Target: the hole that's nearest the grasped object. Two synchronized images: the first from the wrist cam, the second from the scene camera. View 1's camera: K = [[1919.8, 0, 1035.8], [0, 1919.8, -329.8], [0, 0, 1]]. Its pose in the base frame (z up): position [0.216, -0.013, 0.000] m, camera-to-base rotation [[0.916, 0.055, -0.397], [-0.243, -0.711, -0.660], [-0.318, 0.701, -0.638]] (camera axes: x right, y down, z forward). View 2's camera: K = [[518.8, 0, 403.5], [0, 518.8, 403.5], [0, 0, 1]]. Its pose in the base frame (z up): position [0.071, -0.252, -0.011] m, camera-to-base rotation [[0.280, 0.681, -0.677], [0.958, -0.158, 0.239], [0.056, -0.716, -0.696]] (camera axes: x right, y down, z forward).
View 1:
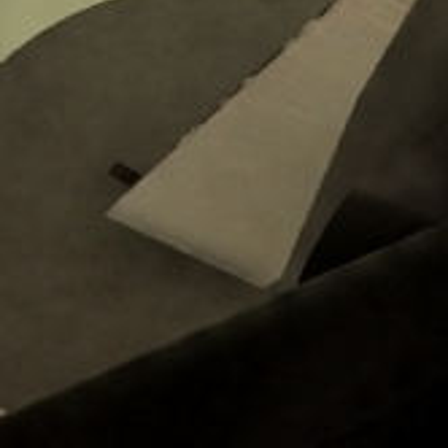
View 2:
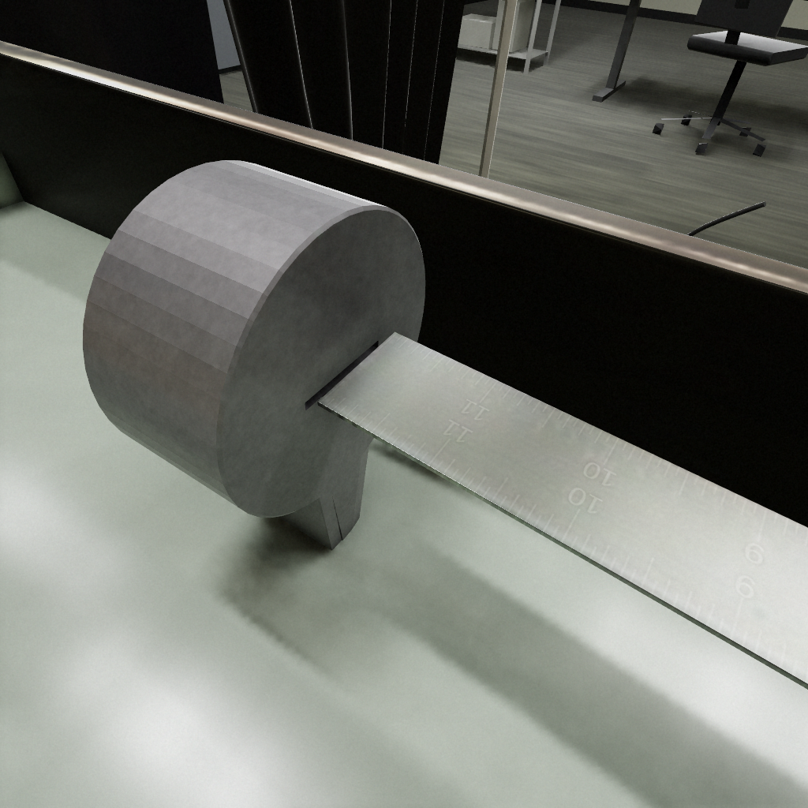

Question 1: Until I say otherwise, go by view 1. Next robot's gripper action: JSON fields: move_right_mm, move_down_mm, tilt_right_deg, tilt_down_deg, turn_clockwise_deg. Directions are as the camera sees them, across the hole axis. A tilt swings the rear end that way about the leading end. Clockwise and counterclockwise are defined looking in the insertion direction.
{"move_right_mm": 0.3, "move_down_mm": -6.6, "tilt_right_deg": -3, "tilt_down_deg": -1, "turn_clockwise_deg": 6}
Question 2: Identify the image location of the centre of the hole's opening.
[190, 213]
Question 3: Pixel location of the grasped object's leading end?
[186, 249]
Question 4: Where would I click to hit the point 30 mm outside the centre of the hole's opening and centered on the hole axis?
[233, 166]
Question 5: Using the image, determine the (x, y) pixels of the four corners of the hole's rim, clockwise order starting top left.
[117, 160], [272, 251], [263, 265], [107, 173]
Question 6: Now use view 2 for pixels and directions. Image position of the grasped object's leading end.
[358, 366]
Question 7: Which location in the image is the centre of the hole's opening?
[344, 373]
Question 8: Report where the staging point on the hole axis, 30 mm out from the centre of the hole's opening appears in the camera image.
[462, 429]
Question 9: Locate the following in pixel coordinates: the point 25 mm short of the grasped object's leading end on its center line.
[460, 419]
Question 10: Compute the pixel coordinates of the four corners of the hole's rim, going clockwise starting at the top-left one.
[304, 402], [378, 339], [378, 347], [305, 411]
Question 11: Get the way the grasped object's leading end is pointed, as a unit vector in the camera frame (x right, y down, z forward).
[-0.82, -0.44, 0.38]
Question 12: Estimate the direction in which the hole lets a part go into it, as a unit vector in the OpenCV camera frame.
[-0.85, -0.40, 0.35]
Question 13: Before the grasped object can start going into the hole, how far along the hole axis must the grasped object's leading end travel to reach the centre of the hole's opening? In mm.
5 mm
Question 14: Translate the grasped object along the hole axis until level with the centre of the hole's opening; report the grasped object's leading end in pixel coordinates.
[337, 356]
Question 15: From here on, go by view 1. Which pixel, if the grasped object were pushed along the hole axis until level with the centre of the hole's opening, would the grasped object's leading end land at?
[179, 256]
